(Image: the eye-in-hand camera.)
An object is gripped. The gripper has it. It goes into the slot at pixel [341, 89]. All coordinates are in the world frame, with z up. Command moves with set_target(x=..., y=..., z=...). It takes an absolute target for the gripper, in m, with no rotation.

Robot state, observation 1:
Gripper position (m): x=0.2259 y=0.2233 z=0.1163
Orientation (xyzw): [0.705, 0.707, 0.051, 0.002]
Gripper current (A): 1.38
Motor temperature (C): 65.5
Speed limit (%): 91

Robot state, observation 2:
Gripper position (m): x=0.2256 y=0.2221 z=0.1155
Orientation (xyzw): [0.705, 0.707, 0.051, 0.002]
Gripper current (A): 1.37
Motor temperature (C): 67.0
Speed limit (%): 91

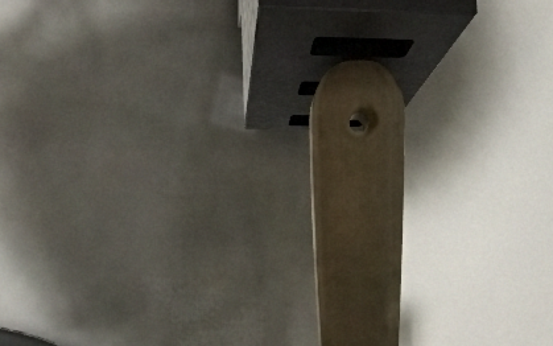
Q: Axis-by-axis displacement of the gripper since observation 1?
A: x=-0.0003 y=-0.0012 z=-0.0008
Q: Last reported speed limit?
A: 91%
